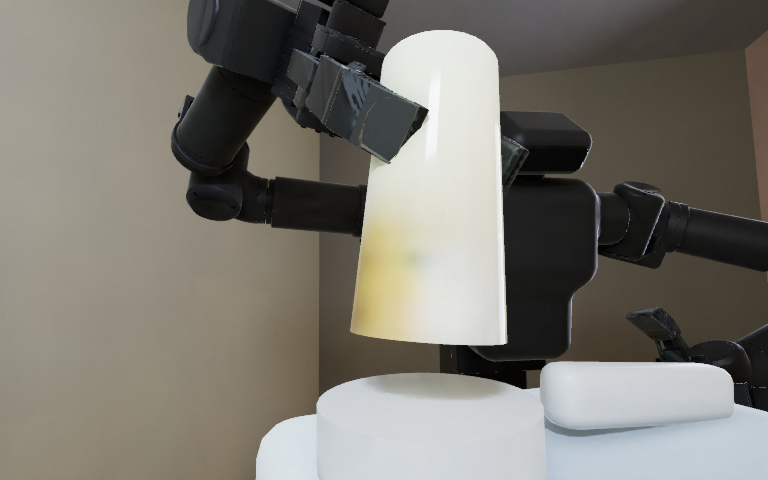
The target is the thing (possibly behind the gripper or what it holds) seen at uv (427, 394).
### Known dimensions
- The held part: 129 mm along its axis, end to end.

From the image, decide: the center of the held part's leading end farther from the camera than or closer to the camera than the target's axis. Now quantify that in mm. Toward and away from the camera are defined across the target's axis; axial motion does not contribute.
Closer, 2.4 mm

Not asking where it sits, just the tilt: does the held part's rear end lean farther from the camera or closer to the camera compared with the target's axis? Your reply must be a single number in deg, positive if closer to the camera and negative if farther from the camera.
-4
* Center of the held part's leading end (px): [427, 335]
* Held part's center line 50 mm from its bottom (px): [432, 224]
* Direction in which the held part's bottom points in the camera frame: [-0.06, 0.99, -0.15]
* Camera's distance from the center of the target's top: 19.1 cm
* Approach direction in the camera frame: [0.01, 1.00, -0.09]
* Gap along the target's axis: 25.7 mm
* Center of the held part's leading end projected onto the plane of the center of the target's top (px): [428, 395]
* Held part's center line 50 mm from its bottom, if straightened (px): [424, 222]
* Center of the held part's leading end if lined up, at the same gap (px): [425, 334]
